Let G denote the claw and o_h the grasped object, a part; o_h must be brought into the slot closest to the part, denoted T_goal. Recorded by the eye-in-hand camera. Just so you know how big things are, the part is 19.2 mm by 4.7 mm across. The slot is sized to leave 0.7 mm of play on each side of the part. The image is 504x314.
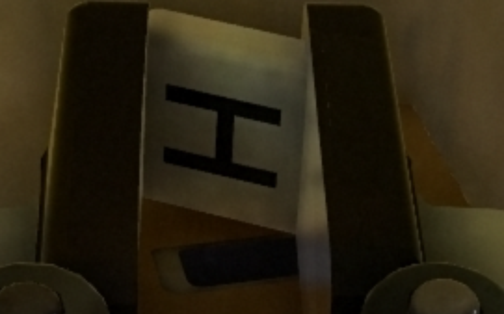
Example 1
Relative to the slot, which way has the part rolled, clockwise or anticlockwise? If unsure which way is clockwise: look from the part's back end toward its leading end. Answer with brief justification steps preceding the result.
Across its leading end, its midline runs from (131, 183) to (318, 228)
Matched to the slot, that would run from (124, 217) to (319, 194)
So it's rolled about 32° clockwise
So: Clockwise
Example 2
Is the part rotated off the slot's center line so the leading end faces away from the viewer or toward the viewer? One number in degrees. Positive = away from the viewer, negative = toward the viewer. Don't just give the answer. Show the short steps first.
If it were straight, the part would be seen about 56° from end-on
It's seen about 52° from end-on
Its back end leans 56 - 52 = 4° toward the viewer, so its leading end points away from the viewer
So: 4
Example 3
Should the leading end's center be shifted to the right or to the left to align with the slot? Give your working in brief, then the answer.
Leading end at (223, 205), slot at (287, 256)
Gap along the axis ≈ 5.5 mm
Pushed straight in, it lands at (221, 253)
Its miss has a component of 66.1 px to the left
Scale that way ≈ 10.33 px/mm
Offset = 66.1 / 10.33 = 6.4 mm
So: Right
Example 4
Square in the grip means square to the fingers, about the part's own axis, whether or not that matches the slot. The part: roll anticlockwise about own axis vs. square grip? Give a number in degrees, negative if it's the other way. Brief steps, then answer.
Across its leading end, its midline runs from (131, 183) to (318, 228)
Square in the fingers, that would run from (123, 205) to (322, 206)
So it's rolled about 21° clockwise
So: -21
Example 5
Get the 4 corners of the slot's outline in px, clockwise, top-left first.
(176, 250), (379, 226), (397, 262), (189, 288)
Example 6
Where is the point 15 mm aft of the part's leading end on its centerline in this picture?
(230, 75)
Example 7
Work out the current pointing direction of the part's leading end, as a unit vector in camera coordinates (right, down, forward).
[-0.09, 0.90, 0.43]
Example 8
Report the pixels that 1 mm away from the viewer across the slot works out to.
6.2
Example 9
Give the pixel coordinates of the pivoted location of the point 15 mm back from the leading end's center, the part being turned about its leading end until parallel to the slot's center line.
(230, 69)
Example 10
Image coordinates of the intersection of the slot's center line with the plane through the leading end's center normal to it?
(290, 208)
